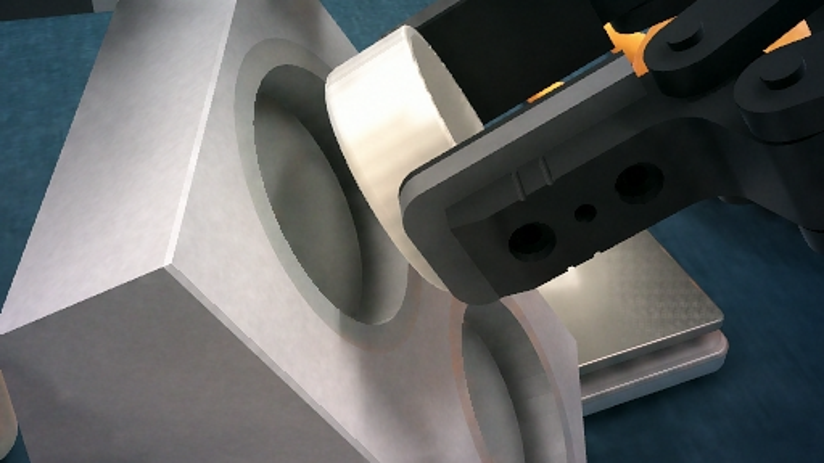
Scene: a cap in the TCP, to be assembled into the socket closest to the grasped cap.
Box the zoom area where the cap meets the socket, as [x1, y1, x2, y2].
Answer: [170, 0, 610, 440]
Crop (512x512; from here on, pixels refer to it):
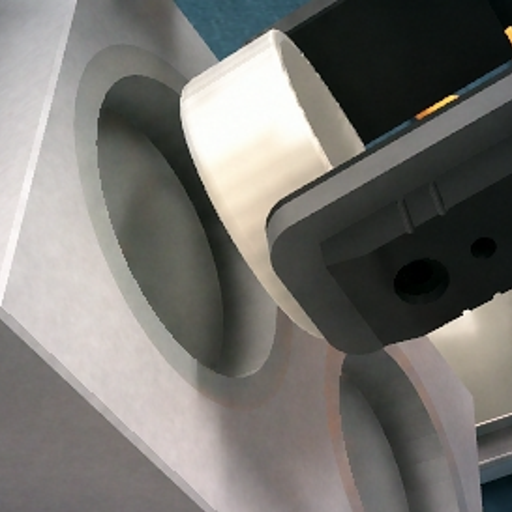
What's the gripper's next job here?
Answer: Swing the cap's rear end 7° down in the image and 10° towards the camera, pivoting on its leading end. Move the cap 1.9 mm up in the image and 3.4 mm towards the camera. Then guide it straight in.
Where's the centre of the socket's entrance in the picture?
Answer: (194, 224)
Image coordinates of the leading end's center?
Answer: (254, 214)
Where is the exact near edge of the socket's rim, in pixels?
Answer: (122, 253)
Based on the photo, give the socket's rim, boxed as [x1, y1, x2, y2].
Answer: [96, 75, 276, 377]
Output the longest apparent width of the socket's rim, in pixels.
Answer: 323
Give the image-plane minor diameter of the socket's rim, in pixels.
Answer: 139
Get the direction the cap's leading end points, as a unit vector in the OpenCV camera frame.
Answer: [-0.85, 0.47, 0.22]
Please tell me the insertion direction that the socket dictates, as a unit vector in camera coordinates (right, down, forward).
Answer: [-0.86, 0.34, 0.38]
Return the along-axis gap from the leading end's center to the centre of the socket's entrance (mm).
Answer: 7.3
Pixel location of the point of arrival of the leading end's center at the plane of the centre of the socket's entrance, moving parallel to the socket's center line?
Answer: (209, 233)
